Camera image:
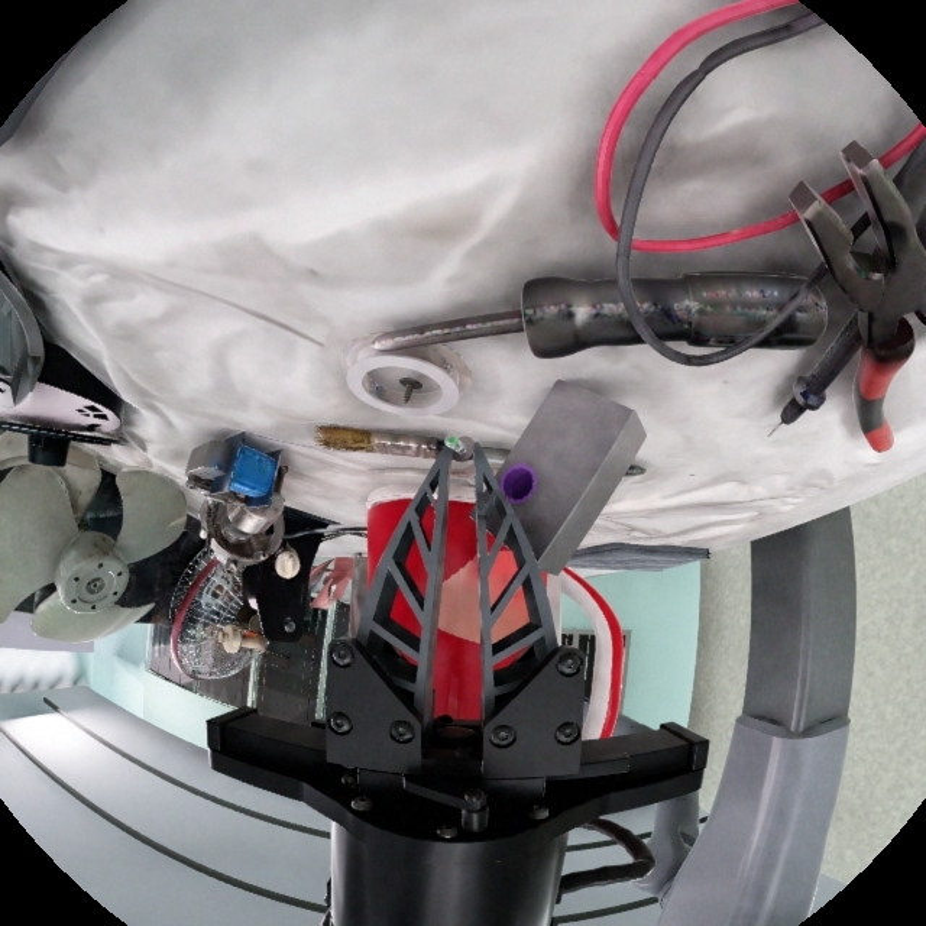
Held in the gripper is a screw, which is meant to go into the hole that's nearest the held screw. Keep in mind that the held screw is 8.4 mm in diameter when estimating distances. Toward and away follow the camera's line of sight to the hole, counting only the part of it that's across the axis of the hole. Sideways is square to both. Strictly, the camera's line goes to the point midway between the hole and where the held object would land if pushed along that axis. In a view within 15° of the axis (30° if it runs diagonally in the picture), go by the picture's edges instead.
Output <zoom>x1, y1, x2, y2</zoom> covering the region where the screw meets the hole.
<zoom>410, 380, 560, 530</zoom>
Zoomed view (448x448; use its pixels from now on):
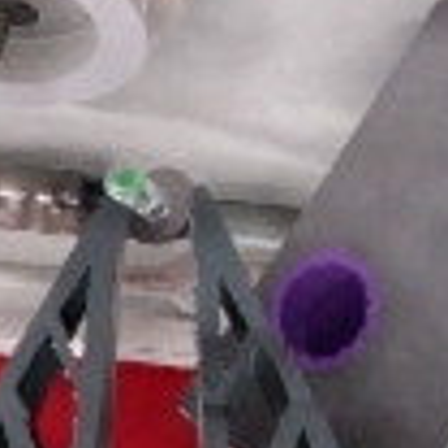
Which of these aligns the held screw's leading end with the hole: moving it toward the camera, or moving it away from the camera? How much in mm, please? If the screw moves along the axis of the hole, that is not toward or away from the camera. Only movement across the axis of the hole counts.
toward, 5.3 mm
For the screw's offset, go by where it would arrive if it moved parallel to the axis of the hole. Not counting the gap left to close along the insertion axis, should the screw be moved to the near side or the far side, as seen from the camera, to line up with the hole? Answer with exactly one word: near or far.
near
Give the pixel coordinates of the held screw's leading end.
(169, 212)
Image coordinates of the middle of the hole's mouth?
(322, 310)
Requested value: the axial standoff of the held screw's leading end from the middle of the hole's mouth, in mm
24.8 mm
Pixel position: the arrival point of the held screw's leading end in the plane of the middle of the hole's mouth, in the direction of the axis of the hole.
(289, 290)
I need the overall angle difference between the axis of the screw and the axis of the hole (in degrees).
3°
